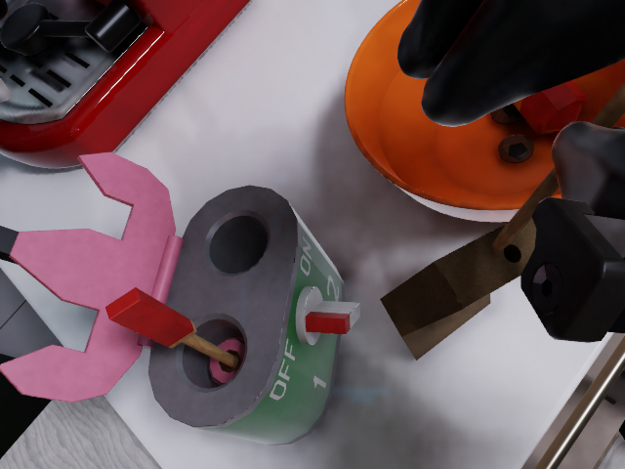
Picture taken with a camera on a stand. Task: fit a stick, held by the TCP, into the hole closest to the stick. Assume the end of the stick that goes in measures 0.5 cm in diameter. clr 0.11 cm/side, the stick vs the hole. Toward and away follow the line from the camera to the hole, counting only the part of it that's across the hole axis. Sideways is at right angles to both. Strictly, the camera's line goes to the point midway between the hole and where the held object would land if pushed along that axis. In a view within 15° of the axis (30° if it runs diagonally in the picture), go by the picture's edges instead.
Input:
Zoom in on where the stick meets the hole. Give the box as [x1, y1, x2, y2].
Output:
[440, 180, 570, 310]
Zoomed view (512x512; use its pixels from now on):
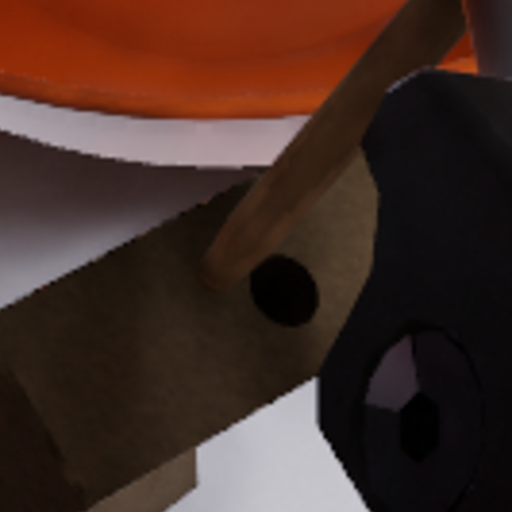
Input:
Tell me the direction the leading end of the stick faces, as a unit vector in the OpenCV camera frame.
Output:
[-0.21, 0.59, 0.78]
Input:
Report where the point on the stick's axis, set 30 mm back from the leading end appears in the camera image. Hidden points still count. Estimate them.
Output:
[385, 76]
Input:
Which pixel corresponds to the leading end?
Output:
[207, 284]
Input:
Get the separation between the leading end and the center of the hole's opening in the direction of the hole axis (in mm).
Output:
1.1 mm
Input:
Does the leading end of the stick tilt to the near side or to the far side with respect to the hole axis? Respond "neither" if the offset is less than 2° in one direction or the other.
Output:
Near side
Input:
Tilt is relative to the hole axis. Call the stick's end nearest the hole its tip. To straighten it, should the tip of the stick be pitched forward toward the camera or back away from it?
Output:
The tip should be pitched back away from the camera.
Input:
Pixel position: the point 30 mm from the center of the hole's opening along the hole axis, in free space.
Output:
[496, 173]
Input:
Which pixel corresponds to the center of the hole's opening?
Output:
[284, 290]
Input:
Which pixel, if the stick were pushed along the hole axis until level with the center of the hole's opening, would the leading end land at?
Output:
[201, 288]
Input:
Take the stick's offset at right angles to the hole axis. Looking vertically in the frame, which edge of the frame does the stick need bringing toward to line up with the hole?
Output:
The bottom edge
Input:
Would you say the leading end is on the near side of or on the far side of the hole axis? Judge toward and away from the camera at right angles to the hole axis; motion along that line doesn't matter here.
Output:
Near side
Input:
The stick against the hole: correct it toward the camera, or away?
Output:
away
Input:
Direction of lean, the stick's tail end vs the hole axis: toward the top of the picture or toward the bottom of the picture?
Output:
Up
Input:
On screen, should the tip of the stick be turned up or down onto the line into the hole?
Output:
up
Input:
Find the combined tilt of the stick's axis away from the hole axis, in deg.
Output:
16°
